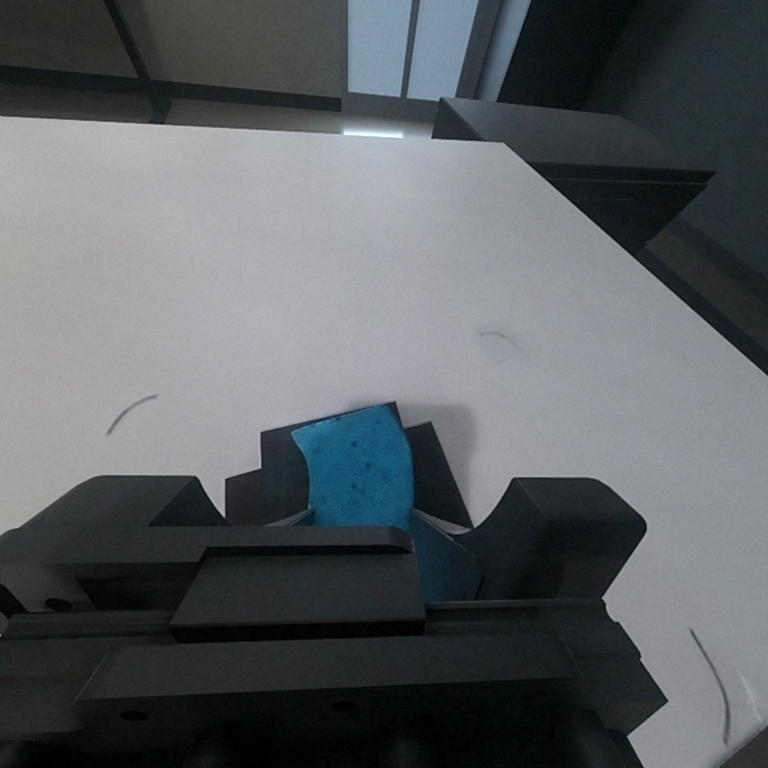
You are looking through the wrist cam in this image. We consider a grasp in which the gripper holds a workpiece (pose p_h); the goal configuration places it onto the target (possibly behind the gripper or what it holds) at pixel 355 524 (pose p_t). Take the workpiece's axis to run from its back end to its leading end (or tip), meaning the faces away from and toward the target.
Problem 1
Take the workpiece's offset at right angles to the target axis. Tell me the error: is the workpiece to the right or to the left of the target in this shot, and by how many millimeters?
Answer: To the right, 2.6 millimeters
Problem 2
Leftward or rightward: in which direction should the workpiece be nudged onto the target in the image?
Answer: Leftward
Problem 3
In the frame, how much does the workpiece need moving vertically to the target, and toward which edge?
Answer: 10.3 mm, toward the bottom edge
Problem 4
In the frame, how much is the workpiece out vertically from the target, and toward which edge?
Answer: 10.3 mm, toward the top edge
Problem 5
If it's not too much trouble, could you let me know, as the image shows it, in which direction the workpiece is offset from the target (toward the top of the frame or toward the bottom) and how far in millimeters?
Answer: Toward the top of the frame, 10.3 mm
